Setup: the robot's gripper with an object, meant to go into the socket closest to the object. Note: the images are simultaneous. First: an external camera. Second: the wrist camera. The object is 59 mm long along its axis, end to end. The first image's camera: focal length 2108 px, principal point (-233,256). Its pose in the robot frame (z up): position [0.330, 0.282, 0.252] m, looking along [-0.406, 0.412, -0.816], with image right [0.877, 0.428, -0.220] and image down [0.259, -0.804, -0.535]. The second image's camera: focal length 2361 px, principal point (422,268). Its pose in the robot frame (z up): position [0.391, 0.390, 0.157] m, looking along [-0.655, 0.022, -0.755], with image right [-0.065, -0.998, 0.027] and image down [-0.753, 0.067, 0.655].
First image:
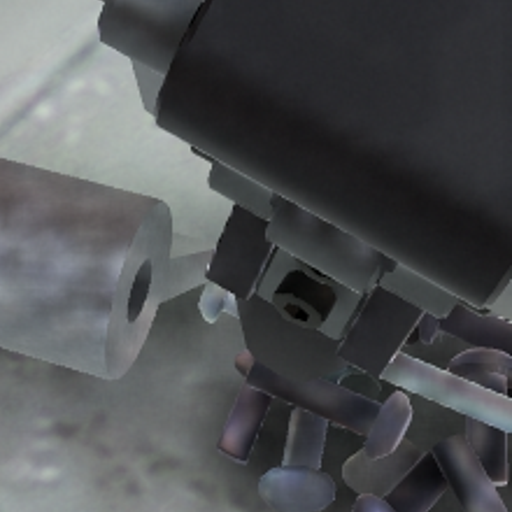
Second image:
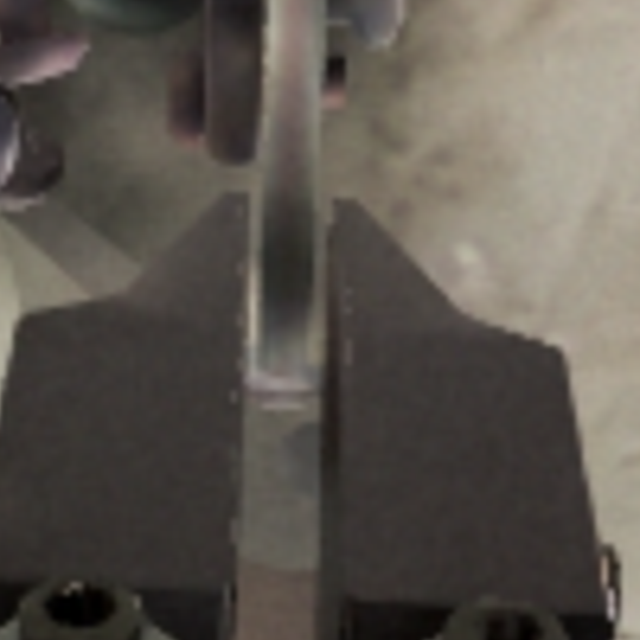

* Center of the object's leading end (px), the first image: (205,287)
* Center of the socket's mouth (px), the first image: (139,291)
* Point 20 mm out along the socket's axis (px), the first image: (303,336)
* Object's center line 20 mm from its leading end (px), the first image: (363,354)
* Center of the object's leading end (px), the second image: (280,392)
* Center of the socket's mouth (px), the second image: (327,458)
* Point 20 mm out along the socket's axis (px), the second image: (300,252)
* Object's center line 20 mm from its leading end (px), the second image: (288,167)
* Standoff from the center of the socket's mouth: 7.2 mm
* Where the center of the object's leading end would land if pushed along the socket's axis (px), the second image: (290,462)
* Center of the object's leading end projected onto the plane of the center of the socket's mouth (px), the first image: (147,271)

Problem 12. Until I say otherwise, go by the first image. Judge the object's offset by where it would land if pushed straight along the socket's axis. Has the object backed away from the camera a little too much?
Yes

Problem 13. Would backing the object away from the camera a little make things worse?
Yes

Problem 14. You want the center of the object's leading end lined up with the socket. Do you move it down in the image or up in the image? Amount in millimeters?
Down, 2.5 mm

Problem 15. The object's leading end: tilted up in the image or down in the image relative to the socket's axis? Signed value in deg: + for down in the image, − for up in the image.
-7

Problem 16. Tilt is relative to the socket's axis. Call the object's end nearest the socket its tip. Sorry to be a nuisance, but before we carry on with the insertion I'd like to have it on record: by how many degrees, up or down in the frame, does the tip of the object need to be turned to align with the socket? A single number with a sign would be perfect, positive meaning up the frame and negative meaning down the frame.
-7°

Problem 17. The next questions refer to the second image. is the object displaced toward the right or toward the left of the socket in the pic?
toward the left
